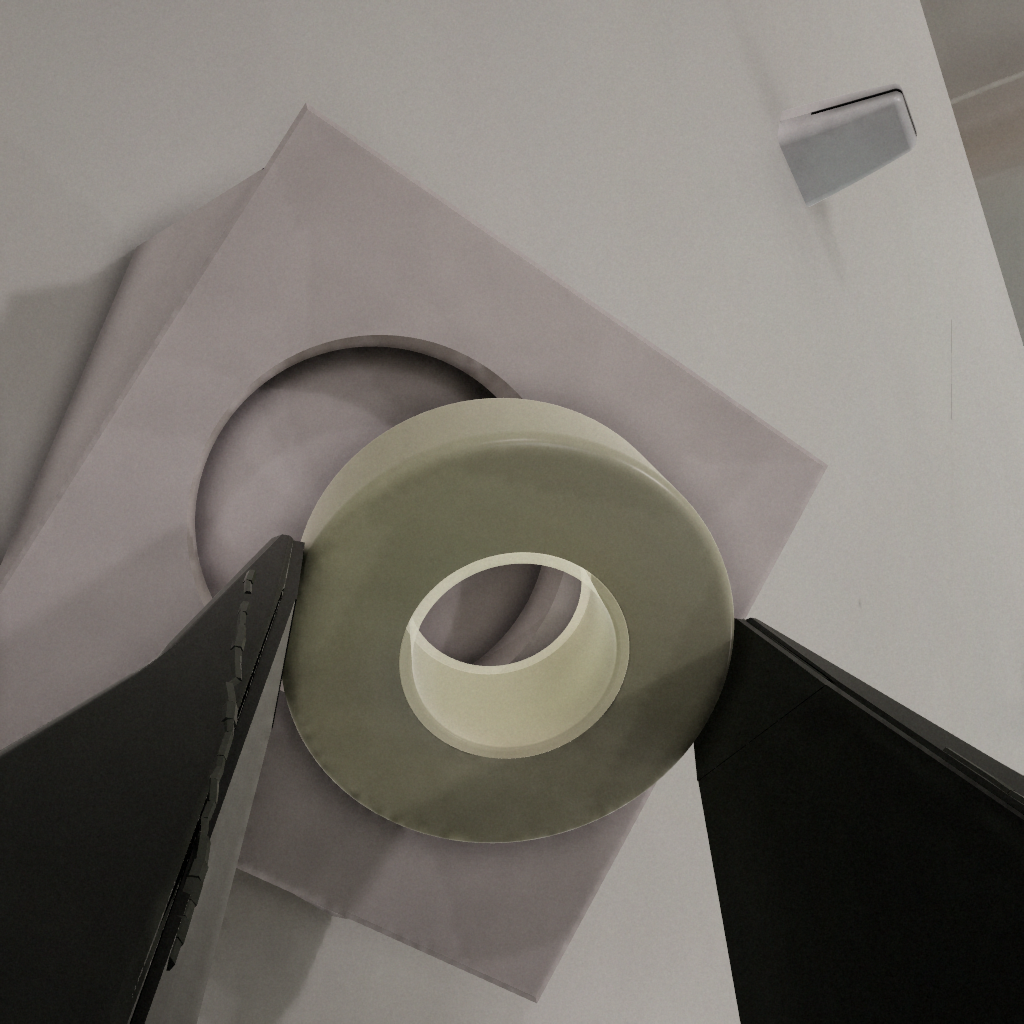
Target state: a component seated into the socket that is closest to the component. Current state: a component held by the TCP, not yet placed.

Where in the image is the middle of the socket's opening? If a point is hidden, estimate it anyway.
(388, 527)
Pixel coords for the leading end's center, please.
(495, 587)
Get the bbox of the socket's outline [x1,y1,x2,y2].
[186, 334, 570, 715]
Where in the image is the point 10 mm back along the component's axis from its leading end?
(506, 625)
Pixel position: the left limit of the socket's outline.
(186, 530)
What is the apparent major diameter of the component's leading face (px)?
391
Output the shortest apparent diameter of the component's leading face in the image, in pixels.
353
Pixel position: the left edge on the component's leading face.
(295, 585)
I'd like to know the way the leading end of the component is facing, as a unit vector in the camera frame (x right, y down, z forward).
[-0.14, -0.34, 0.93]
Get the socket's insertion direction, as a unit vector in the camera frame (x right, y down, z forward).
[-0.25, -0.04, 0.97]
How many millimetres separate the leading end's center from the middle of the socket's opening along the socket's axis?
Unclear when looking along the axis: about 11 to 23 mm. A side view would help.
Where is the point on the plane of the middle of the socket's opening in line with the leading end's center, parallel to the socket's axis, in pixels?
(471, 574)
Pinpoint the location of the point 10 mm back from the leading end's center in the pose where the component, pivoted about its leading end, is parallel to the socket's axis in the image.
(516, 598)
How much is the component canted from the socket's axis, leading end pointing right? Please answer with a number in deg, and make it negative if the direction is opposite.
5.9
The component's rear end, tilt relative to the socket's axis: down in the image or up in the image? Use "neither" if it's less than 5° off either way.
down
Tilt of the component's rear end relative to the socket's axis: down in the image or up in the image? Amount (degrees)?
17.2° down
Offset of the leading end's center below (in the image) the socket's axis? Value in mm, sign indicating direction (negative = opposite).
6.7
